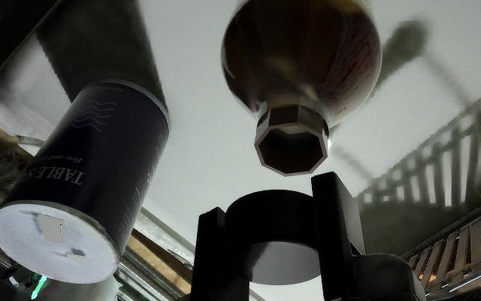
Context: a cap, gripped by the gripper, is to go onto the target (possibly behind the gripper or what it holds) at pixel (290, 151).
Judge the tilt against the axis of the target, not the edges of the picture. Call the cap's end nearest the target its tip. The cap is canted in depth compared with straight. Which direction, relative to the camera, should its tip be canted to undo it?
Away from the camera
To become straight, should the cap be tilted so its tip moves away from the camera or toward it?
It should be tilted so its tip moves away from the camera.
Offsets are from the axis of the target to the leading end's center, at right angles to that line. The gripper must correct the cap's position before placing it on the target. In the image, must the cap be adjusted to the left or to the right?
To the right
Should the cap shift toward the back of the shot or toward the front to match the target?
Toward the front
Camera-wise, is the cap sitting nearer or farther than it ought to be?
farther
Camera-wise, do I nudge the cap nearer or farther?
nearer
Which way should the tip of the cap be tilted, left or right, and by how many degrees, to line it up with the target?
Right, 7 degrees
